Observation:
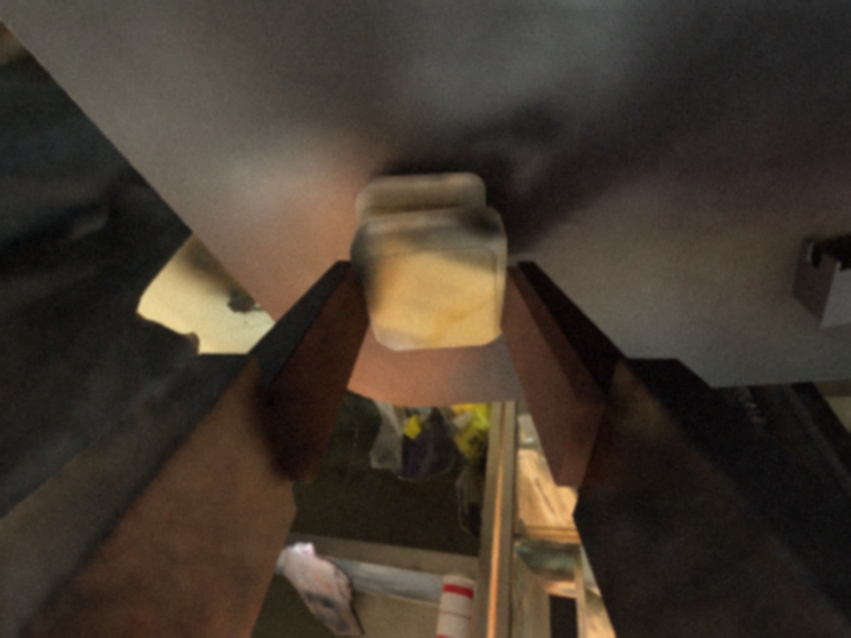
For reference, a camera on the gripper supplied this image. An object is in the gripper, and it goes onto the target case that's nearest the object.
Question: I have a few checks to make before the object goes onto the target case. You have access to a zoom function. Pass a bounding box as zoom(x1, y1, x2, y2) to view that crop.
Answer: zoom(290, 90, 570, 370)
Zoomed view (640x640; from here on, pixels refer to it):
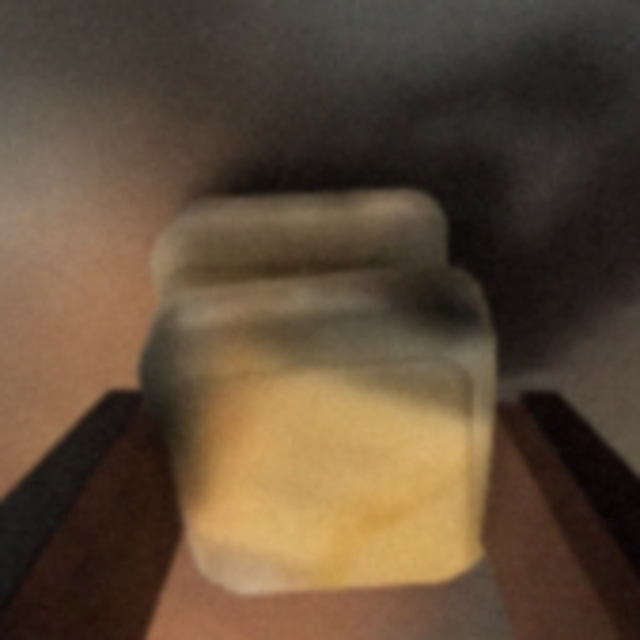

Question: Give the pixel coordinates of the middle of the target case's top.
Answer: [296, 377]

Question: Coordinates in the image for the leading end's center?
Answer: [328, 413]

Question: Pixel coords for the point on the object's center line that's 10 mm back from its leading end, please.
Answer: [327, 470]

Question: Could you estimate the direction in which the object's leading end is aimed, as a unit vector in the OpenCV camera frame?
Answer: [0.02, -0.68, 0.73]

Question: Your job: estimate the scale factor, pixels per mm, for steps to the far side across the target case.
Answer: 6.9

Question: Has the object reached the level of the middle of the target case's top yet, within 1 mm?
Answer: no

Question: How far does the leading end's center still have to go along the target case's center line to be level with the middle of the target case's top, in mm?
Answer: 7.4 mm

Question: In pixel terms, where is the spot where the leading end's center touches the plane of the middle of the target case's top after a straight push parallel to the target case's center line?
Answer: [339, 376]

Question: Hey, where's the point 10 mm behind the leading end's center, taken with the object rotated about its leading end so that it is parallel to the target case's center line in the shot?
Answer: [310, 471]

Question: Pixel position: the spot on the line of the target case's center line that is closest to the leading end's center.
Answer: [282, 413]

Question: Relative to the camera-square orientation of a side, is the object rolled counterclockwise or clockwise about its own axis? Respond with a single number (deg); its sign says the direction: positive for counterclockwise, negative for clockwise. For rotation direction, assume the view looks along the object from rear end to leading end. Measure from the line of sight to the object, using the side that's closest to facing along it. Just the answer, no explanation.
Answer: 7

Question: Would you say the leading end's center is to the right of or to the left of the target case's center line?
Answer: right

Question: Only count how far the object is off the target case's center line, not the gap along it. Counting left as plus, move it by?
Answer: 4.8 mm

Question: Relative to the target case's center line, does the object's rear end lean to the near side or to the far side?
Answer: near side

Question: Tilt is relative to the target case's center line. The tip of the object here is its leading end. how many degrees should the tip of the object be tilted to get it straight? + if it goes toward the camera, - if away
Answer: +4°

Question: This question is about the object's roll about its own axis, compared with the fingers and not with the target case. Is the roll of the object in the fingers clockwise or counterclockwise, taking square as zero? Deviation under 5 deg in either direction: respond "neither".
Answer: counterclockwise

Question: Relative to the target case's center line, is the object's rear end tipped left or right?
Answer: right

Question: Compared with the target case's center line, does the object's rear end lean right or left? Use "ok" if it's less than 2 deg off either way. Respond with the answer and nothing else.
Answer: right

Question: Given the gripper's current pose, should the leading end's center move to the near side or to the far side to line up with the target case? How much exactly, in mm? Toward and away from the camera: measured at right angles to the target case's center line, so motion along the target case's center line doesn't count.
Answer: far side, 2.1 mm

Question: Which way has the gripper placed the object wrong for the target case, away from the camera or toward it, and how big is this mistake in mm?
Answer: Toward the camera, 2.1 mm.

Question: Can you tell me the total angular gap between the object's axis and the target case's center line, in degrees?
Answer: 10 deg
